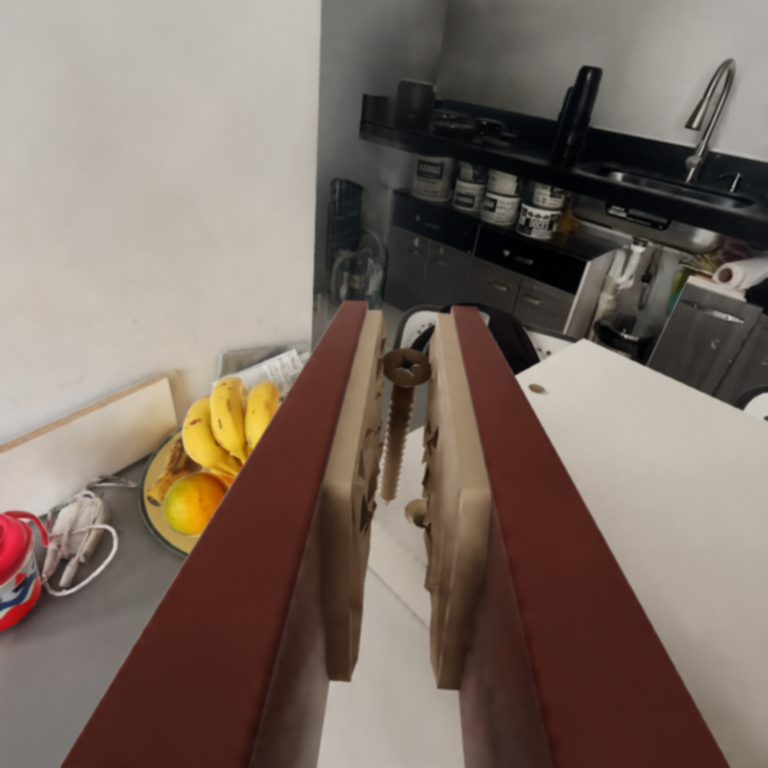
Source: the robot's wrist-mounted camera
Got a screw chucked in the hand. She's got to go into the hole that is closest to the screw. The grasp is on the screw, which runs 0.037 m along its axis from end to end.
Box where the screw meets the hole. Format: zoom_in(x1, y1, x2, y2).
zoom_in(270, 350, 530, 610)
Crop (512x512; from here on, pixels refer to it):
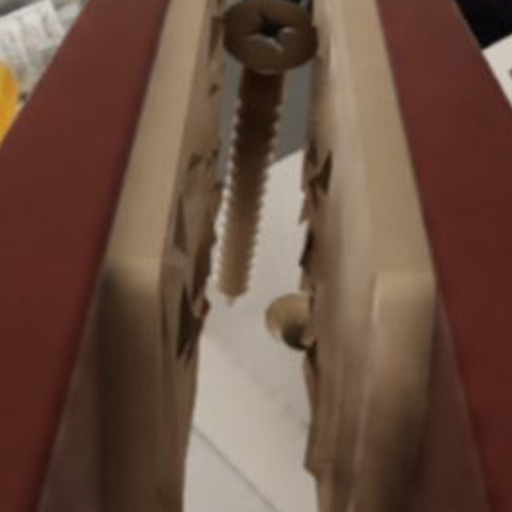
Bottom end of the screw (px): [228, 307]
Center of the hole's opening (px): [302, 322]
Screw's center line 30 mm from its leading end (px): [260, 94]
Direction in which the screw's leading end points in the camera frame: [-0.08, 0.71, 0.70]
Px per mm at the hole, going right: 10.0
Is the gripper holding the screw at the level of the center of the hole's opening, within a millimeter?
No
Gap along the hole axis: 3.7 mm
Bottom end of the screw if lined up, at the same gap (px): [308, 296]
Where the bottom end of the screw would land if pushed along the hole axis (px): [224, 333]
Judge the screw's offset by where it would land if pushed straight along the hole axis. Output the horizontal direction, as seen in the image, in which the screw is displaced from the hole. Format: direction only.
left
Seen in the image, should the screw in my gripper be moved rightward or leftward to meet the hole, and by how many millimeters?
Rightward, 7.4 mm
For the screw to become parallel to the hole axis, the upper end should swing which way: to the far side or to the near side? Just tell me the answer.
Far side
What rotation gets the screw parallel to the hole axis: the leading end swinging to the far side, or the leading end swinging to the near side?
Near side
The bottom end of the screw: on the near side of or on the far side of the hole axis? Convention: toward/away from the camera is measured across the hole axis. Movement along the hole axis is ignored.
Near side
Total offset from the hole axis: 8.2 mm
